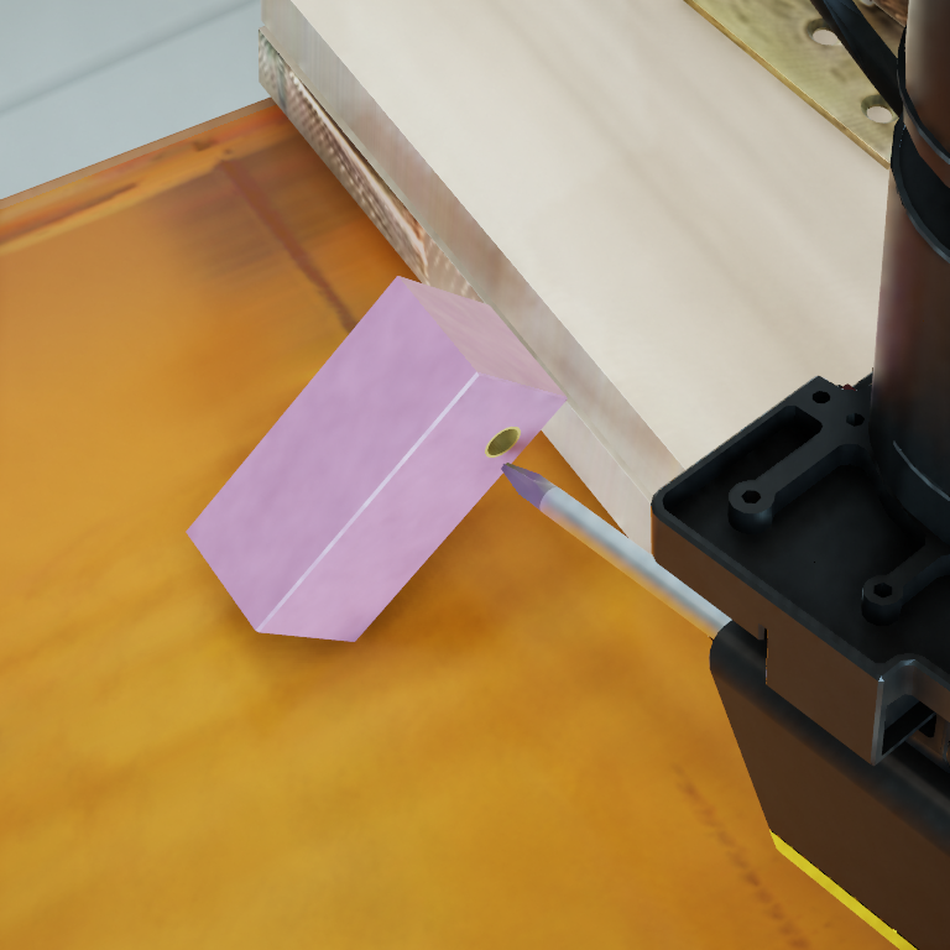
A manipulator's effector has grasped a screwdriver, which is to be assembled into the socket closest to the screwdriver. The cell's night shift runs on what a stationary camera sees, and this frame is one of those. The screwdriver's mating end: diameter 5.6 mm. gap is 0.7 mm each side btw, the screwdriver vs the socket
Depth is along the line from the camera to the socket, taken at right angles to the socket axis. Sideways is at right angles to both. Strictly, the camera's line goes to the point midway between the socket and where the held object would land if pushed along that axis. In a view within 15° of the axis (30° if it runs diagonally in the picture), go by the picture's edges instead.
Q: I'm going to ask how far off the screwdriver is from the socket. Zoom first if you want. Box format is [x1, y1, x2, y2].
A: [420, 380, 620, 580]
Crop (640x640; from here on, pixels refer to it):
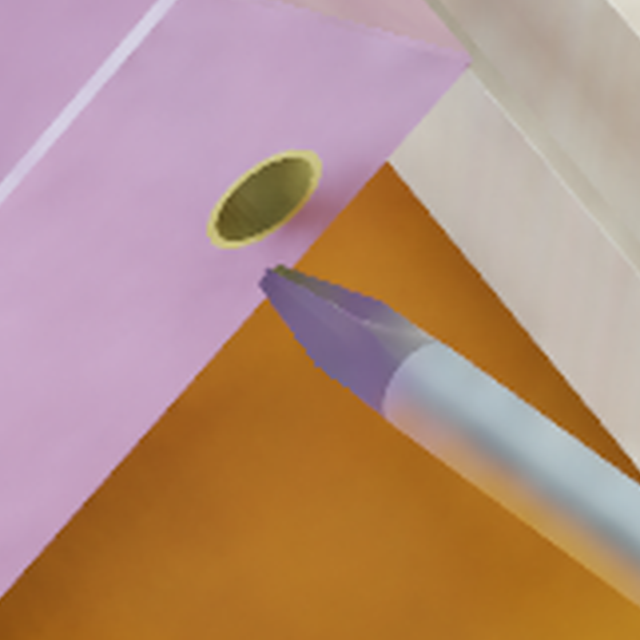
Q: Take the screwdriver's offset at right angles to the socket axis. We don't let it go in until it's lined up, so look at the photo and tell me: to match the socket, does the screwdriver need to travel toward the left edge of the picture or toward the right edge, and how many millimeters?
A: Toward the right edge, 2.6 mm
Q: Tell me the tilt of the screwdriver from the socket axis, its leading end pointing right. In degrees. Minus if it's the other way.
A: -12
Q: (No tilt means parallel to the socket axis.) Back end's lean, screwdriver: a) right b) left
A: a
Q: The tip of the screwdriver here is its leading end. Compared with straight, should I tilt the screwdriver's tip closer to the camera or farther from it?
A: Closer to the camera.
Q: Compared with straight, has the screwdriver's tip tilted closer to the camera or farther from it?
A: Farther from the camera.
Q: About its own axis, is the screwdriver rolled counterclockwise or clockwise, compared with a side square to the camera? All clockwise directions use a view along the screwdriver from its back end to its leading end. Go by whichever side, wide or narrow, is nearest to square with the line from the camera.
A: Counterclockwise
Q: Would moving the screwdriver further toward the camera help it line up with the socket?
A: Yes
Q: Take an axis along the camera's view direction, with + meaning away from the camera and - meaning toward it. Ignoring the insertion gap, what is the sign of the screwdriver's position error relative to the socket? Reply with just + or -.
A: +
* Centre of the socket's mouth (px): [264, 199]
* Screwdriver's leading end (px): [268, 274]
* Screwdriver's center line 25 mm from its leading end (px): [561, 488]
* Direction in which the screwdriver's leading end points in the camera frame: [-0.66, -0.50, 0.56]
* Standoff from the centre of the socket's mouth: 3.6 mm
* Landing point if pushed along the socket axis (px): [234, 232]
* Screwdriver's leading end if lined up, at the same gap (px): [298, 241]
